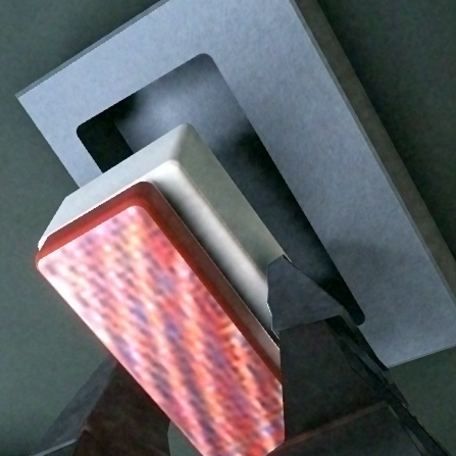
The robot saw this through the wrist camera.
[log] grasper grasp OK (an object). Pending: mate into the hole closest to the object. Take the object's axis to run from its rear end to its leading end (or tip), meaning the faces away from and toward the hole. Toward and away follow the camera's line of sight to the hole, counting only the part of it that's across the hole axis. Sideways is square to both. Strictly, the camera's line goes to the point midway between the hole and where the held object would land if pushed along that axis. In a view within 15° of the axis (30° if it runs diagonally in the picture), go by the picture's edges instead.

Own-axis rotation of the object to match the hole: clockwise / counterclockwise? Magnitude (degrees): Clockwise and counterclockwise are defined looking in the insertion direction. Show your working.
Across its leading end, its midline runs from (157, 310) to (281, 244)
Matched to the hole, that would run from (156, 308) to (283, 247)
So it's rolled about 2° counterclockwise
So: Clockwise, 2°
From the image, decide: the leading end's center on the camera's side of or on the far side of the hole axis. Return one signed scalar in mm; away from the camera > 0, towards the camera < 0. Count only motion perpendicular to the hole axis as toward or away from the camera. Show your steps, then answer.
Leading end at (217, 279), hole at (223, 227)
Gap along the axis ≈ 8.7 mm
Pushed straight in, it lands at (225, 260)
Its miss has a component of 28.8 px away from the camera
Scale that way ≈ 3.68 px/mm
Offset = 28.8 / 3.68 = 7.8 mm
So: 7.8
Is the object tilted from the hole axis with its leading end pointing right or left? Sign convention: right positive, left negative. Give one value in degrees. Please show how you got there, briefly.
Leading end at (217, 279)
30 mm back along its center line: (203, 365)
If it were straight, that would be at (181, 359)
The difference has a component of 22.2 px right
At about 5.29 px/mm, that's 22.2 / 5.29 = 4.2 mm
Its rear end leans asin(4.2 / 30) = 8° that way, so its leading end points left
So: -8
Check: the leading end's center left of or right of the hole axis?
Right
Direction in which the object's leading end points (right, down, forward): [0.08, -0.49, 0.87]
